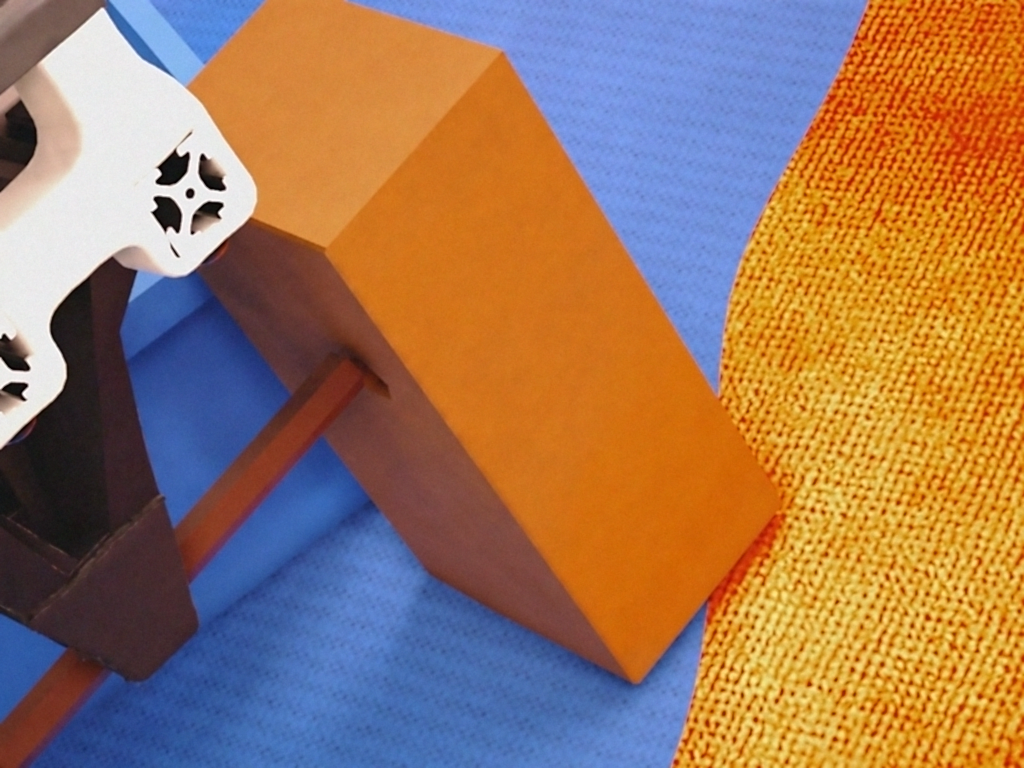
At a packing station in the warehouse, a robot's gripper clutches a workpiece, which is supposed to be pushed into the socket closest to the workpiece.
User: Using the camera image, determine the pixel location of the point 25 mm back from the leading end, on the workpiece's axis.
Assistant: [236, 493]

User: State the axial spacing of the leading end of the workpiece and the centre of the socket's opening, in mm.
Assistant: 2

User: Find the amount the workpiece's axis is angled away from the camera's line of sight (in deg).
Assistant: 74

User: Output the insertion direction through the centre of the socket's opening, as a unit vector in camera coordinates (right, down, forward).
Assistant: [0.62, -0.73, 0.29]

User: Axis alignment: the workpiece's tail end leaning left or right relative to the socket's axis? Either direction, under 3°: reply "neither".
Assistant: neither

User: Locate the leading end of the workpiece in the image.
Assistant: [349, 367]

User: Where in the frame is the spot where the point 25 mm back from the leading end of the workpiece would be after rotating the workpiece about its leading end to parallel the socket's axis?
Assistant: [237, 495]

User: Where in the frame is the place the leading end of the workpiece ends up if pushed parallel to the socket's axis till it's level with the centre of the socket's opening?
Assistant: [359, 355]

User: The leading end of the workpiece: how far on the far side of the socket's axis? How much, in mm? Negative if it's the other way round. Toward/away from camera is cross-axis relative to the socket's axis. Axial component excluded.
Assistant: -6

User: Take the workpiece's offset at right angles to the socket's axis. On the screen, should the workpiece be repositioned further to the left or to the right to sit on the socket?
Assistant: It should be repositioned further to the right.

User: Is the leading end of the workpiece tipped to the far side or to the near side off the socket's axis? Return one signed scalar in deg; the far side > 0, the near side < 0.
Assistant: 1
